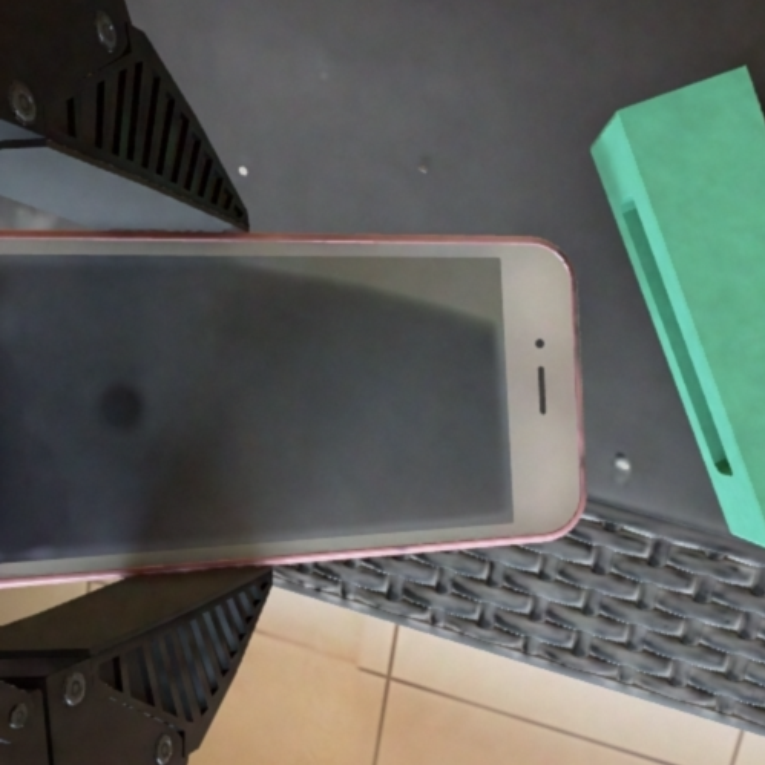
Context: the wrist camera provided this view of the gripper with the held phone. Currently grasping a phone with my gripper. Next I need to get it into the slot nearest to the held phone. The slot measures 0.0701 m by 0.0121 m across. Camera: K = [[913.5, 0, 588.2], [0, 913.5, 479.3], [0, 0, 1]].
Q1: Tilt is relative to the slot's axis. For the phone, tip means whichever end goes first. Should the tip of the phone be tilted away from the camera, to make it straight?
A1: No
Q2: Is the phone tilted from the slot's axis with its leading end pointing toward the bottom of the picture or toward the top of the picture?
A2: Down
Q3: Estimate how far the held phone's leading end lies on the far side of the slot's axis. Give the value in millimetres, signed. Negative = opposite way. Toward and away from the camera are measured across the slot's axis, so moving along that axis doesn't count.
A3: 0
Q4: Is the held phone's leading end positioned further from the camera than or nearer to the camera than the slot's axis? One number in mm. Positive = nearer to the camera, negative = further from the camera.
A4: 0
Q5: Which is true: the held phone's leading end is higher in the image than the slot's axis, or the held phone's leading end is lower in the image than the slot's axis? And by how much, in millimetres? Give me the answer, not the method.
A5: 2 mm lower
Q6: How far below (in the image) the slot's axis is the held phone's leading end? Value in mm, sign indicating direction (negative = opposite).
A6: +2
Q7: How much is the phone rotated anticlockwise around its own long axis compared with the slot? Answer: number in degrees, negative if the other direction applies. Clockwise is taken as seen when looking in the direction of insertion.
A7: +0.3
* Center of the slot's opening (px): [676, 339]
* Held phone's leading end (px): [578, 389]
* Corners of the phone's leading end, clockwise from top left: [566, 268], [579, 260], [590, 514], [577, 510]
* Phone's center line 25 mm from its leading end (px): [472, 393]
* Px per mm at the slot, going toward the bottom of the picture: 4.2
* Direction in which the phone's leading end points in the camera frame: [0.96, -0.06, 0.29]
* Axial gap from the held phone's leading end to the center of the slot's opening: 26 mm
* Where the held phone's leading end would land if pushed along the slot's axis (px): [679, 349]
